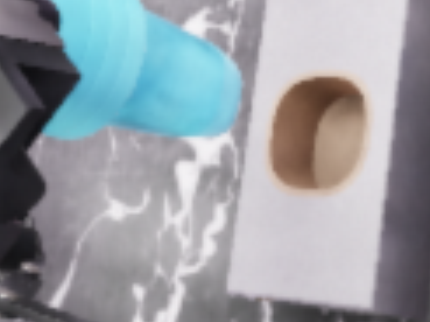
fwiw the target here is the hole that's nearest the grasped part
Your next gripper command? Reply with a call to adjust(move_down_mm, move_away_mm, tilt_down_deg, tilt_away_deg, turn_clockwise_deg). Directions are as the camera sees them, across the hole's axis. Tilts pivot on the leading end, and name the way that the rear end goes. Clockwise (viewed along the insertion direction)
adjust(-0.2, 0.2, 0, 1, 0)
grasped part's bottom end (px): (216, 99)
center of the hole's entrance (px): (316, 132)
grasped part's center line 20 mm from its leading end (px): (147, 76)
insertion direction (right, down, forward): [0.69, 0.24, 0.68]
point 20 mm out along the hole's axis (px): (258, 112)
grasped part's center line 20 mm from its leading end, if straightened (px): (147, 75)
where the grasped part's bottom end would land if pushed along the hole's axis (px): (316, 133)
